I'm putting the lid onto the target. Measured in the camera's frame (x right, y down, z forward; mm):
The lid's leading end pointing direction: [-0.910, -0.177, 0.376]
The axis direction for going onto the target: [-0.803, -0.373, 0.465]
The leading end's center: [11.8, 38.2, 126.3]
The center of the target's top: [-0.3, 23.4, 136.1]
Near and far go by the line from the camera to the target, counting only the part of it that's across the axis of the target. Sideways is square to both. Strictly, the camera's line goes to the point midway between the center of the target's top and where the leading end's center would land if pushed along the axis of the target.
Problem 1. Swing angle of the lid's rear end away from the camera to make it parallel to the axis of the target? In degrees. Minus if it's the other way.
-2
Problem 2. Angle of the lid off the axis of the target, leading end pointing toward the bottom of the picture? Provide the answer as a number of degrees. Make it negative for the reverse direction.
14
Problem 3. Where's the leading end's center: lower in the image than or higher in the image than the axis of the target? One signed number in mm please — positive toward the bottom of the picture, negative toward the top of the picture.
8
